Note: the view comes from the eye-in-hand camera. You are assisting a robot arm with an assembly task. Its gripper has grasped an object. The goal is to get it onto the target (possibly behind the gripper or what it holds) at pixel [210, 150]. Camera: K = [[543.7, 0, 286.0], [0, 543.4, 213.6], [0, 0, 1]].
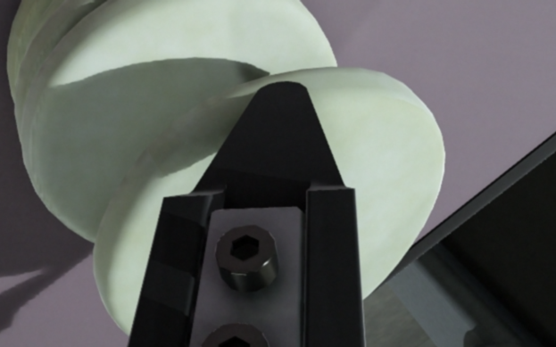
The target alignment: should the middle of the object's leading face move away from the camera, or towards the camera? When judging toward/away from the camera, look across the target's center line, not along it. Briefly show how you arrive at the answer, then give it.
Leading end at (276,221), target at (210,150)
Gap along the axis ≈ 22.2 mm
Pushed straight on, it lands at (240,158)
Its miss has a component of 21.6 px away from the camera
Scale that way ≈ 3.17 px/mm
Offset = 21.6 / 3.17 = 6.8 mm
Final answer: towards

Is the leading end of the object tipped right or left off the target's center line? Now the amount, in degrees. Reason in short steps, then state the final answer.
Leading end at (276,221)
10 mm back along its center line: (297,254)
If it were straight, that would be at (296,255)
The difference has a component of 1.1 px right
At about 4.96 px/mm, that's 1.1 / 4.96 = 0.2 mm
Its tail end leans asin(0.2 / 10) = 1° that way, so its leading end points left
Final answer: left, 1°
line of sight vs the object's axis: 52°
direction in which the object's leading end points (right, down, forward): [-0.43, -0.66, 0.62]
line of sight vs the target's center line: 42°
